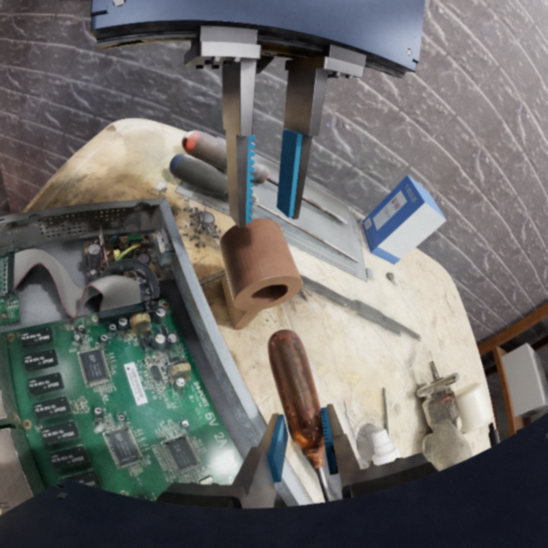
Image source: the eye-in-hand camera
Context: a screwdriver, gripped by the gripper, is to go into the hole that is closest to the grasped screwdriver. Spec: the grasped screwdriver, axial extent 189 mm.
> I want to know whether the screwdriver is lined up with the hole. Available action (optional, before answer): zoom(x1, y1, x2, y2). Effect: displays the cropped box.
zoom(220, 210, 440, 430)
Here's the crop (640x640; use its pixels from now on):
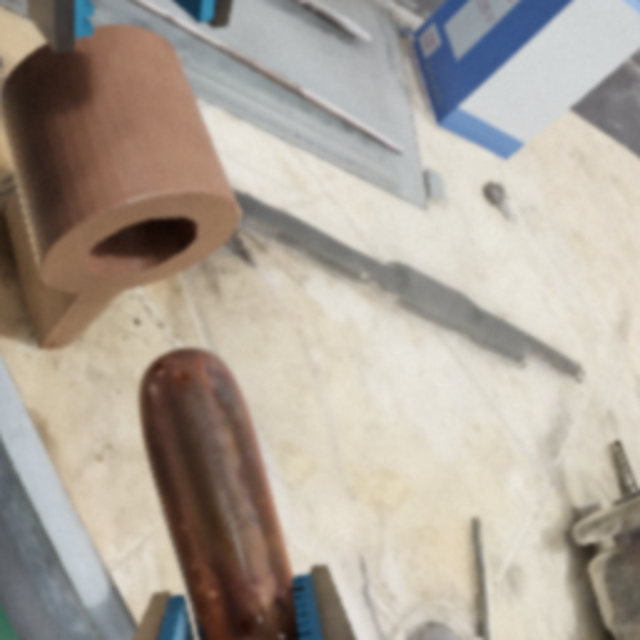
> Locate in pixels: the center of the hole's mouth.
(142, 248)
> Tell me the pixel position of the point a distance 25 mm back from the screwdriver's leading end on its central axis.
(203, 454)
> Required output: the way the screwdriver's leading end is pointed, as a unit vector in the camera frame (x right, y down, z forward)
[-0.22, -0.74, 0.64]
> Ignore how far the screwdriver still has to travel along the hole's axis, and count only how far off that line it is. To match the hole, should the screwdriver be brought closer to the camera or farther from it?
Closer
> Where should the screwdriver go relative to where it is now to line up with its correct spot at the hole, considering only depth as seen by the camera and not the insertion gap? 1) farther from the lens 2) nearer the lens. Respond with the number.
2
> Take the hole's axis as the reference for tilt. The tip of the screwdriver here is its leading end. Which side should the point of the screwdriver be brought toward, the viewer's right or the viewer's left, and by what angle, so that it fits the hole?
The viewer's left, 3°
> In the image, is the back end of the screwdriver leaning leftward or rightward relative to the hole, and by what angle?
Leftward, 3°
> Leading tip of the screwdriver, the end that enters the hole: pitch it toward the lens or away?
Toward the lens
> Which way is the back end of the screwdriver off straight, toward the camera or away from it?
Toward the camera, by 12°.
